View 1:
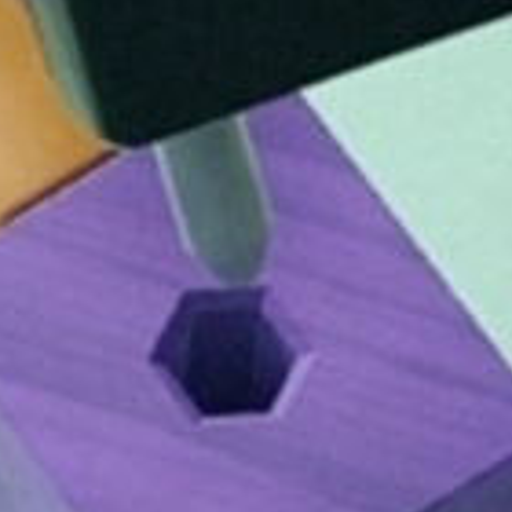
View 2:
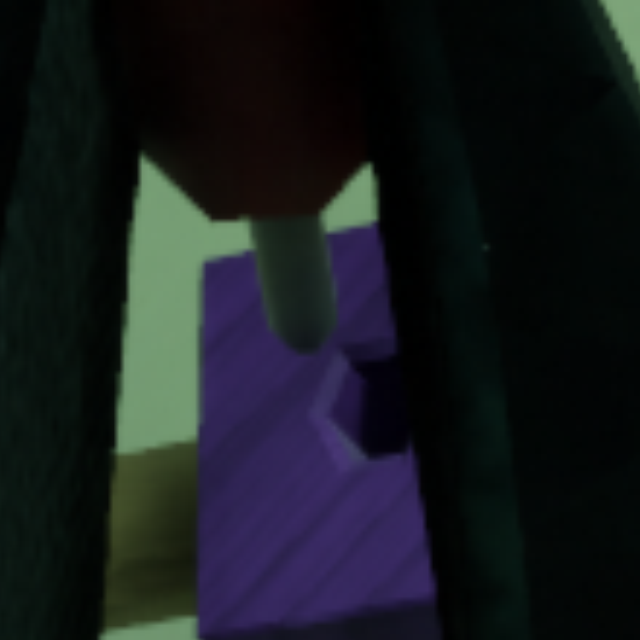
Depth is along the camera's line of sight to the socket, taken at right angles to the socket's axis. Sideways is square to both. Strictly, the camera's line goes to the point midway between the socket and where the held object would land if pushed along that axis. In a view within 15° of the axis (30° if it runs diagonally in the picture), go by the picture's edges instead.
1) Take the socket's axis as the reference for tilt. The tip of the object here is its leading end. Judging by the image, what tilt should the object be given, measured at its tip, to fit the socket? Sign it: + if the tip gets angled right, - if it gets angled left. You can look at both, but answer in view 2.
16°
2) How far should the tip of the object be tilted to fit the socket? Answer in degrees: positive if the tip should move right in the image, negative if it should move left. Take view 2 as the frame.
+16°
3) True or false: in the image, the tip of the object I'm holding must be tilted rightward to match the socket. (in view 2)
True
